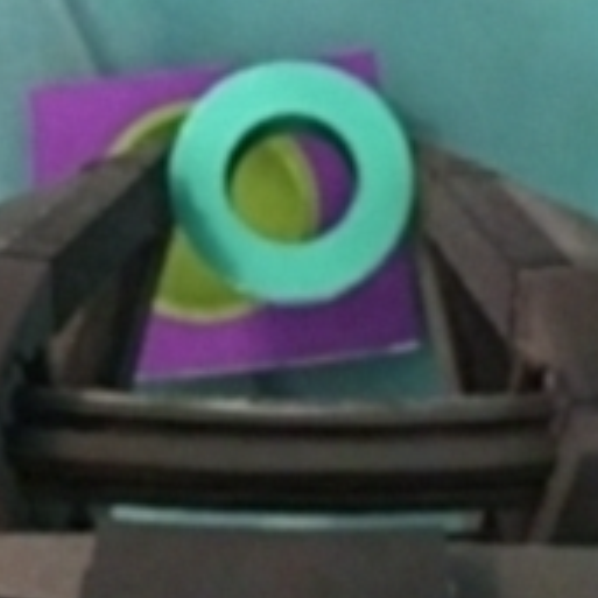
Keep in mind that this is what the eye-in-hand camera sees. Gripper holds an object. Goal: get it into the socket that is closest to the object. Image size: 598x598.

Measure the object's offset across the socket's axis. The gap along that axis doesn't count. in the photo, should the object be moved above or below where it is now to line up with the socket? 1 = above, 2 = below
1
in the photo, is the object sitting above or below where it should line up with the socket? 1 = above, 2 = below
2
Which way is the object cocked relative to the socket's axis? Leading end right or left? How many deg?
0 deg
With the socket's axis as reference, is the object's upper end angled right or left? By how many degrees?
0 deg
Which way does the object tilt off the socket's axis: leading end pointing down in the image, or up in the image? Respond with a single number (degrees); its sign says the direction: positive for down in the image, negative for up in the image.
-4
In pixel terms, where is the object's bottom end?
(292, 194)
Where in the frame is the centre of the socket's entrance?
(203, 207)
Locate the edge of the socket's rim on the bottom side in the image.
(200, 308)
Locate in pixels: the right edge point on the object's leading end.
(402, 193)
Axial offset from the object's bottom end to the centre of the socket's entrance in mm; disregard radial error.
Hard to tell when looking along the axis: roughly 9 to 31 mm. A side view would help.
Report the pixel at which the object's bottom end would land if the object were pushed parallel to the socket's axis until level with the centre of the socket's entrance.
(293, 215)
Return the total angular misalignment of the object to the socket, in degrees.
4
